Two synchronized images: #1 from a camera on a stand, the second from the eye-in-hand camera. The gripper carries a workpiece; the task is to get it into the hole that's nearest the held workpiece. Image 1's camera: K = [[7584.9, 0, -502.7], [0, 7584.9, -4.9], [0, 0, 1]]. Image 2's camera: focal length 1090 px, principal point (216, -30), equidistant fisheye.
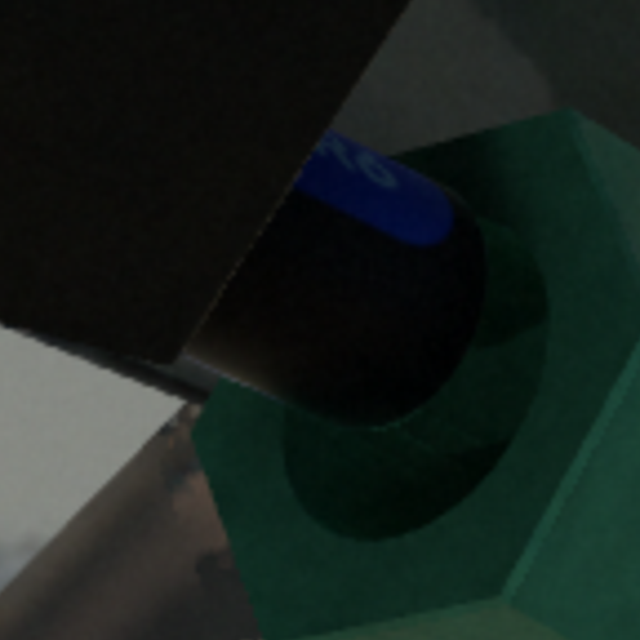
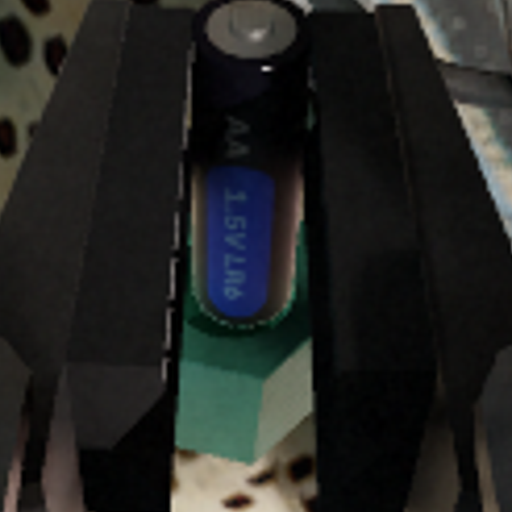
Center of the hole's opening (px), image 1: (413, 377)
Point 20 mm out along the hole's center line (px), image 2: (237, 202)
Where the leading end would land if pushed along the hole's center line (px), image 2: (241, 298)
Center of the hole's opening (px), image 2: (231, 284)
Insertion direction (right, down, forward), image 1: [0.73, 0.41, 0.55]
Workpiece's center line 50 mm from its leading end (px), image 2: (251, 19)
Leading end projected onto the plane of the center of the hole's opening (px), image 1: (429, 329)
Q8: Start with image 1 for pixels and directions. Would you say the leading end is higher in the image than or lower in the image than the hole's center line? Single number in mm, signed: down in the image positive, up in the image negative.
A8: -3
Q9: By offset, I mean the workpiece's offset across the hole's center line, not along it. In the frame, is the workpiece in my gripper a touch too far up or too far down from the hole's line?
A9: up
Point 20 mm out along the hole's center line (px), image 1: (156, 226)
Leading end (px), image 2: (242, 288)
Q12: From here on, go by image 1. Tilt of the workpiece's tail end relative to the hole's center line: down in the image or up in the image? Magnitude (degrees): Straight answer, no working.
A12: Down, 4 deg
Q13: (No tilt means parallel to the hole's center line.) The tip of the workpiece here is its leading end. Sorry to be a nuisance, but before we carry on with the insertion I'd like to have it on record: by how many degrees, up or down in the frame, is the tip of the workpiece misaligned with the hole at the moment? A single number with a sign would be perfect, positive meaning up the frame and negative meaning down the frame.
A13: +4°
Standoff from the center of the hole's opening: 3 mm
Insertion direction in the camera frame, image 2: [-0.03, 0.76, 0.65]
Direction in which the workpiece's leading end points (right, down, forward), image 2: [0.00, 0.80, 0.61]
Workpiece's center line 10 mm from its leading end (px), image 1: (265, 246)
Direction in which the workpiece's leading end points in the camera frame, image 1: [0.75, 0.36, 0.55]
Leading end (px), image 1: (397, 310)
